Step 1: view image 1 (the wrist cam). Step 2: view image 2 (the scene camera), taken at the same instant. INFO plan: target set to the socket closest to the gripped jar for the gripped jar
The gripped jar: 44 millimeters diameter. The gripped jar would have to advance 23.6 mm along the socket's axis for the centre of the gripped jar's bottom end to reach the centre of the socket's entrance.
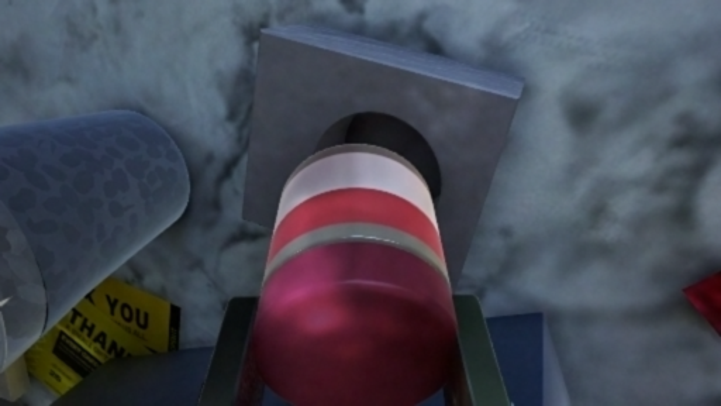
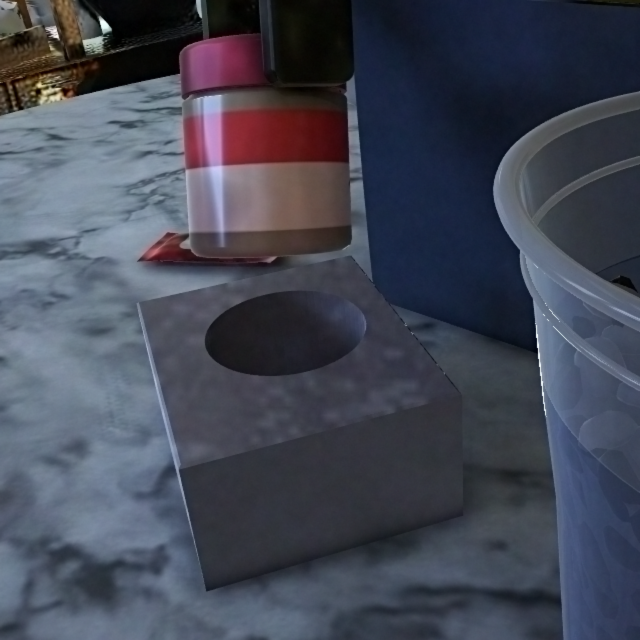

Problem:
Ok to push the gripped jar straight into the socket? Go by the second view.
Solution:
Not yet. Tilt the gripped jar's tail end 5 degrees left and 23 degrees towards the camera, pivoting on its leading end. Move the gripped jar 1 mm right and 2 mm towards the camera. Then slide it straight in.
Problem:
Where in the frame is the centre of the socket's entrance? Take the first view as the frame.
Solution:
[373, 180]
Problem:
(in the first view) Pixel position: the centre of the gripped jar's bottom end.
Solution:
[356, 206]
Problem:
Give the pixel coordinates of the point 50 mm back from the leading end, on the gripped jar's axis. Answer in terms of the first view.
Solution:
[356, 345]
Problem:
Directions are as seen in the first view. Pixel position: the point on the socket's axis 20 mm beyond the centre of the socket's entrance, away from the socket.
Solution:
[353, 201]
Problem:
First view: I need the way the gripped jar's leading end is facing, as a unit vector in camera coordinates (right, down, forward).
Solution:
[-0.01, -0.58, 0.82]
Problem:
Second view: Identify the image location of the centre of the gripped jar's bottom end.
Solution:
[271, 253]
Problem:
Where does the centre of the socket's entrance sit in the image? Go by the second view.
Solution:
[285, 329]
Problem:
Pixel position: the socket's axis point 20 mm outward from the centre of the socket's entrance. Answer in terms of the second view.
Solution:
[277, 267]
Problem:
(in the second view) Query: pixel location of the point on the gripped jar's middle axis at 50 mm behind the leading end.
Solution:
[262, 63]
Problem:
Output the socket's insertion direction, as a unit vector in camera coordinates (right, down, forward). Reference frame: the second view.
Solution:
[0.09, 0.86, 0.51]
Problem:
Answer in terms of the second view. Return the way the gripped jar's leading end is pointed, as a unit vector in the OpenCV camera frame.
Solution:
[0.04, 0.99, 0.13]
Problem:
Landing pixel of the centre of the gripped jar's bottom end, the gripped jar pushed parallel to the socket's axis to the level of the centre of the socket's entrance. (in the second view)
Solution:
[281, 326]
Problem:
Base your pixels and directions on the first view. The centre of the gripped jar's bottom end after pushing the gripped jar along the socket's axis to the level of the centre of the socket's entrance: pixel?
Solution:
[379, 180]
